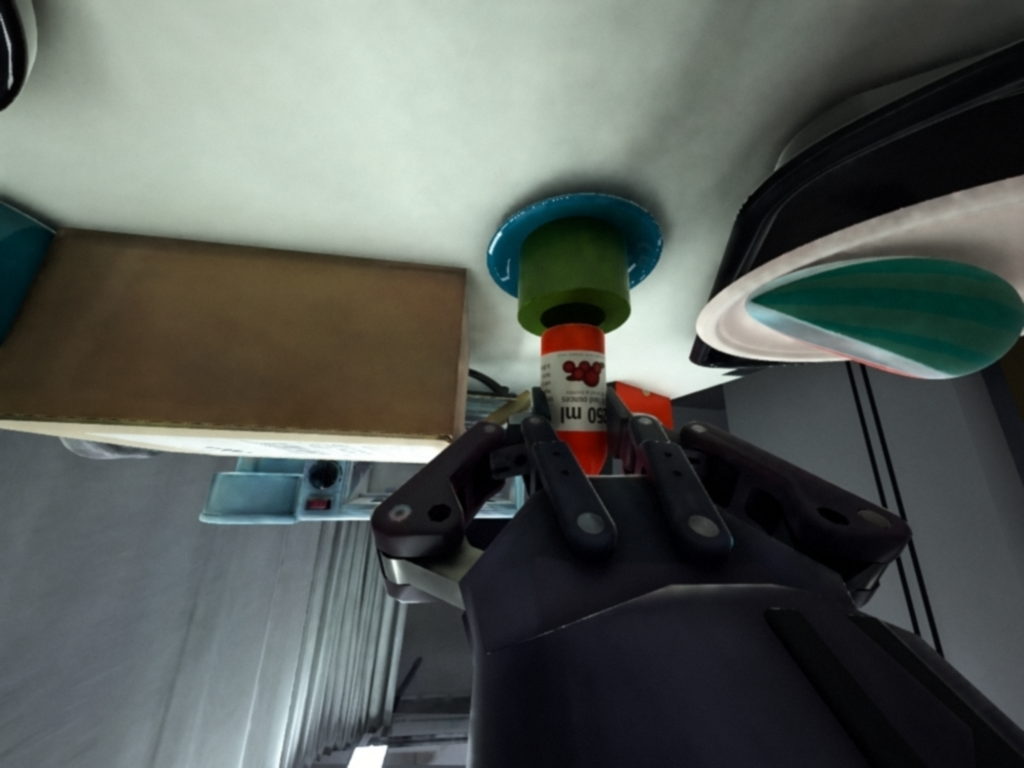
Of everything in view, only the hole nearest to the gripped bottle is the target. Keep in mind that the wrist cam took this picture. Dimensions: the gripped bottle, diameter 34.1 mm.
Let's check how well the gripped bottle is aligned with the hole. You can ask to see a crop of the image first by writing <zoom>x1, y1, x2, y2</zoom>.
<zoom>460, 260, 720, 520</zoom>
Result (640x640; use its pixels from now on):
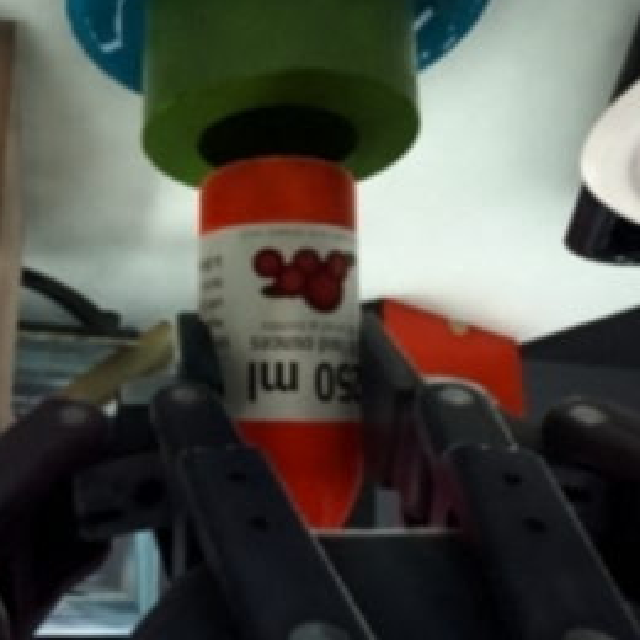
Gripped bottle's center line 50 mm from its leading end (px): (278, 405)
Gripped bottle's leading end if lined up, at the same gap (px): (277, 180)
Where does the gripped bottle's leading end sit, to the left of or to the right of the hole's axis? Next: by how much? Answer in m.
Left, 0.0001 m
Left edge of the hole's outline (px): (197, 149)
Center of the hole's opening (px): (276, 145)
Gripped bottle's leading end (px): (276, 176)
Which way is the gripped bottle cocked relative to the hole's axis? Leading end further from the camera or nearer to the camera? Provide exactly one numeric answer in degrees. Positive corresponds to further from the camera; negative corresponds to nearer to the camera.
-7
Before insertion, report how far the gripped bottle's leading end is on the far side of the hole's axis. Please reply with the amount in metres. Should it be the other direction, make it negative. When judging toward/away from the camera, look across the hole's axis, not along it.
-0.0025
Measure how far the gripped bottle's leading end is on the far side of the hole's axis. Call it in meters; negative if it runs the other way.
-0.0025
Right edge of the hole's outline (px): (359, 140)
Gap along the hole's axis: 0.0087 m
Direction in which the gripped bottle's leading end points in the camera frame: [0.02, -0.99, 0.13]
